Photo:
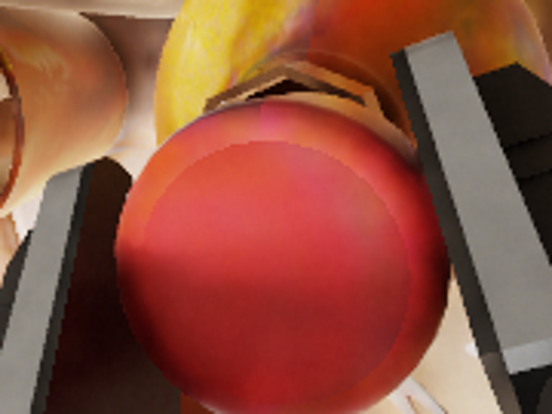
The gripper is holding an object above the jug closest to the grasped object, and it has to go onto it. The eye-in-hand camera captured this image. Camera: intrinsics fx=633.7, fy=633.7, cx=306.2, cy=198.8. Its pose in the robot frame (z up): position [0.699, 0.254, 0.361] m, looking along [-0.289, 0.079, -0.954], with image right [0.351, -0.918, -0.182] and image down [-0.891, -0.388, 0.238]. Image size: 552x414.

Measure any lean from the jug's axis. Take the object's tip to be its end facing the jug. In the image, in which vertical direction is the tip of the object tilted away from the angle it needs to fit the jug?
Down
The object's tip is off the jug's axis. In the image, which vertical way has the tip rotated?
Down
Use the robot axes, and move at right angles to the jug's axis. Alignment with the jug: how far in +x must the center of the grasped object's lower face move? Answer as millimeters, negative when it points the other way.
4
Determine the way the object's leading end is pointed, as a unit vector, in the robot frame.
[-0.05, 0.01, -1.00]
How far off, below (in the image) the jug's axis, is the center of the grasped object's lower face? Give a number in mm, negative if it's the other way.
6
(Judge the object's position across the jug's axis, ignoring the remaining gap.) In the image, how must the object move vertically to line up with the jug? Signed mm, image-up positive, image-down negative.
+6 mm
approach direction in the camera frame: [0.18, -0.24, 0.95]
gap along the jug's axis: 4 mm
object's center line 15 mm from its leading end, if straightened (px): (282, 264)
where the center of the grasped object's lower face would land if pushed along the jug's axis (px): (312, 218)
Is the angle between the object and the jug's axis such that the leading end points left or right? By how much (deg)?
1.4 deg left
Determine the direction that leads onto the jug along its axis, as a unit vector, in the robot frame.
[0.00, 0.00, -1.00]
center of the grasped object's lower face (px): (307, 227)
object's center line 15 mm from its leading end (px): (285, 258)
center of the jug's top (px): (286, 175)
